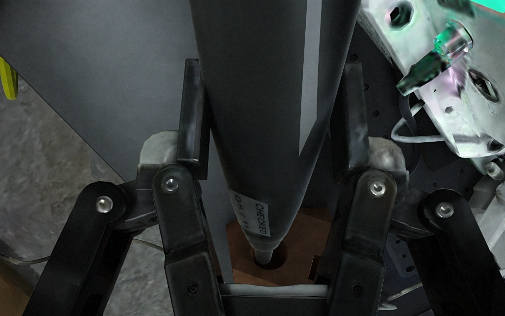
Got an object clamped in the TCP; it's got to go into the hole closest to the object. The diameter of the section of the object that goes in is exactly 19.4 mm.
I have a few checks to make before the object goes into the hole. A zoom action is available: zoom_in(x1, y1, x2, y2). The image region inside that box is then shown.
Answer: zoom_in(230, 160, 350, 280)
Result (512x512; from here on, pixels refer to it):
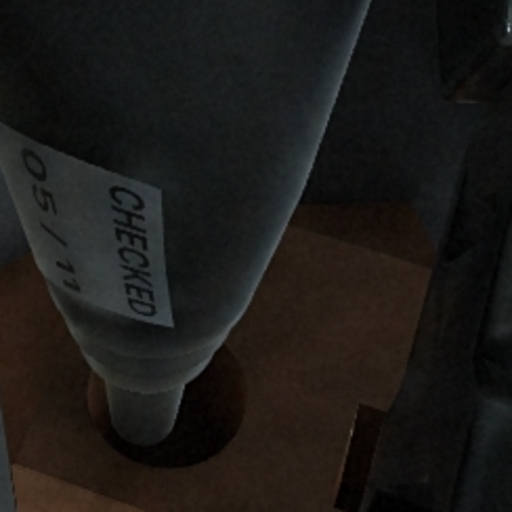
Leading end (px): [143, 414]
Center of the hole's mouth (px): [167, 392]
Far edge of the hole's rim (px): [168, 321]
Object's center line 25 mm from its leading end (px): [145, 342]
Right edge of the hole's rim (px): [247, 395]
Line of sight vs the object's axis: 23 degrees
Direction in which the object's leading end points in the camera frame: [0.01, 0.62, 0.79]
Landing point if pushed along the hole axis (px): [143, 422]

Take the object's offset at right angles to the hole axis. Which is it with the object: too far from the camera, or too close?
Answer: Too close to the camera, 5 mm.

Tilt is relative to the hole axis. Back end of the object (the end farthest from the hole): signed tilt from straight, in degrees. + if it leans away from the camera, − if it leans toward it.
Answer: -3°

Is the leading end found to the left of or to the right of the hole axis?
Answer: Left
